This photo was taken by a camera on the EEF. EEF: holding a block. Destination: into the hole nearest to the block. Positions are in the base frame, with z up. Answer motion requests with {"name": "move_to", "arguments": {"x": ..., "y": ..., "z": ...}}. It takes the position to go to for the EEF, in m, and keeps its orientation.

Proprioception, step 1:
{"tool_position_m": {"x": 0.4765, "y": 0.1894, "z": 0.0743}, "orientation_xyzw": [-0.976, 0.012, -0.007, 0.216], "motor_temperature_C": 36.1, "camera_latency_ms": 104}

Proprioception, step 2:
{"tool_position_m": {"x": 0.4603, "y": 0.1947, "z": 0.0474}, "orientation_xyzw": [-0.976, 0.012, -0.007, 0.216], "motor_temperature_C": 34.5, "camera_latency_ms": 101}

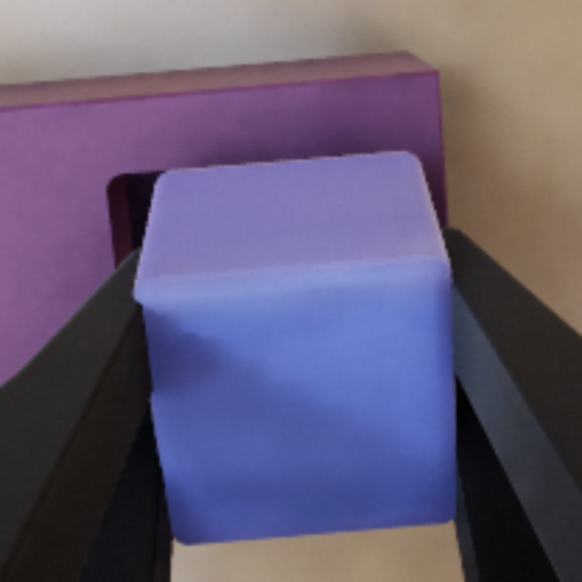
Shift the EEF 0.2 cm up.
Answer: {"name": "move_to", "arguments": {"x": 0.4603, "y": 0.1947, "z": 0.0494}}
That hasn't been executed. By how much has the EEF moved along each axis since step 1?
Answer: {"x": -0.0162, "y": 0.0053, "z": -0.0269}
